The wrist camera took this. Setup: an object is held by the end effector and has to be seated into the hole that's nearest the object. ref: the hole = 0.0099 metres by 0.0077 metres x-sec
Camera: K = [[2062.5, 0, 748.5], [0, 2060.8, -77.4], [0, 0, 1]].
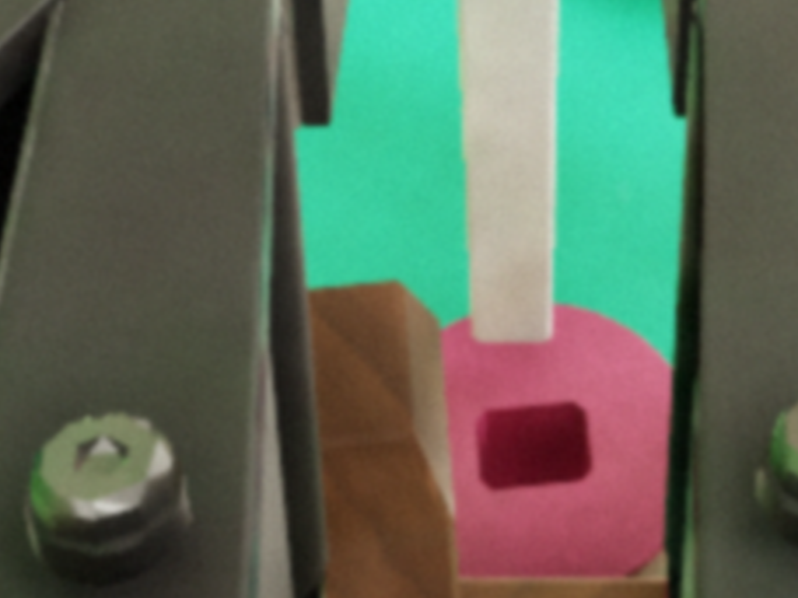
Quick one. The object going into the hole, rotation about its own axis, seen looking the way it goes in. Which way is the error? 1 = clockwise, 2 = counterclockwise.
1
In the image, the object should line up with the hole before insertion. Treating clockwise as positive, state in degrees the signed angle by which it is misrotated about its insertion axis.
+6°
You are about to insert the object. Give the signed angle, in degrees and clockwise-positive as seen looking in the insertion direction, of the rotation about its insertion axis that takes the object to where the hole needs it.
-6°
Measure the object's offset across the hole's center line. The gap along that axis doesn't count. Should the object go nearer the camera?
Yes
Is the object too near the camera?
No
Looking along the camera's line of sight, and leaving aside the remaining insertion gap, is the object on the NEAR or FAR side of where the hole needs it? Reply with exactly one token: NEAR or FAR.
FAR
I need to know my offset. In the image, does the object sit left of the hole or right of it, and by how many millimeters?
Left of it, 2 mm
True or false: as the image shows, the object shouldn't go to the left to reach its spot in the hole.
True
